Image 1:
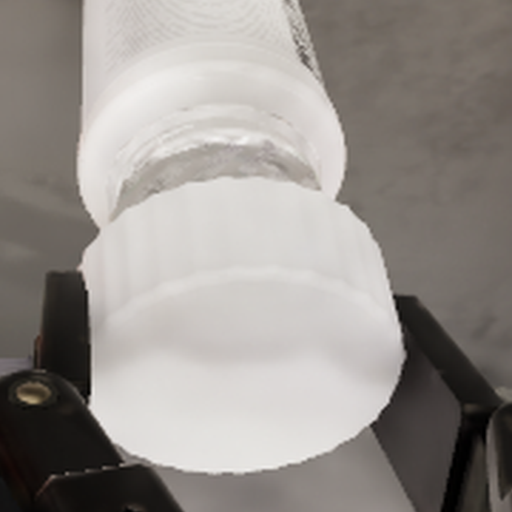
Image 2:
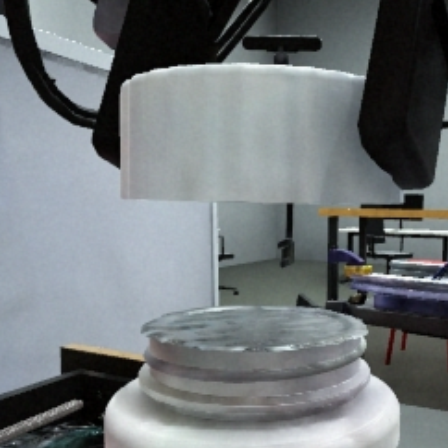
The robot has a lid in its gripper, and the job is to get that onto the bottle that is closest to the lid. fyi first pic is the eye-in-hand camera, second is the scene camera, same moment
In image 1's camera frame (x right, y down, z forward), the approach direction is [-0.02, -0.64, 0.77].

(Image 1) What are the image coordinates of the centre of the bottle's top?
(218, 223)
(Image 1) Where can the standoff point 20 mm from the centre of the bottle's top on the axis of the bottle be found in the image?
(229, 302)
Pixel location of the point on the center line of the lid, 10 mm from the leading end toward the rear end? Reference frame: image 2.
(265, 146)
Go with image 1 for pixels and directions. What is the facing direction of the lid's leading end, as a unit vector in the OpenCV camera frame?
[-0.02, -0.66, 0.75]
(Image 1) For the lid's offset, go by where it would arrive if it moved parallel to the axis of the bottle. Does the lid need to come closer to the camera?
No.
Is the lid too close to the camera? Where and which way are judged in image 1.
Yes.
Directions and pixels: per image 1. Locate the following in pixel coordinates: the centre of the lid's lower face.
(227, 291)
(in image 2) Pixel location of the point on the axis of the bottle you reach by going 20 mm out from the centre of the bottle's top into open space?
(258, 211)
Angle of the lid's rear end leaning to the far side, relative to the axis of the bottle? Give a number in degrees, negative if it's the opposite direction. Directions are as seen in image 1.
+1
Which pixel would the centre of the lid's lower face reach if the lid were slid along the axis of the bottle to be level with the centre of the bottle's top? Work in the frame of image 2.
(265, 315)
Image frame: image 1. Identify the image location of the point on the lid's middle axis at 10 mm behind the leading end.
(233, 337)
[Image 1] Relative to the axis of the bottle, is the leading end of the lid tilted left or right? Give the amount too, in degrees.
0°
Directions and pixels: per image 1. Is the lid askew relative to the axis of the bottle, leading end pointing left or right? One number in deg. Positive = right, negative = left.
0
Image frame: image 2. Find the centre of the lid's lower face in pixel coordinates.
(265, 200)
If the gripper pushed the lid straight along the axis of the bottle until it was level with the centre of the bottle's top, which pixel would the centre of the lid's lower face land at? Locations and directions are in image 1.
(215, 203)
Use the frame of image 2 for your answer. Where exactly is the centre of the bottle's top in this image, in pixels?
(257, 320)
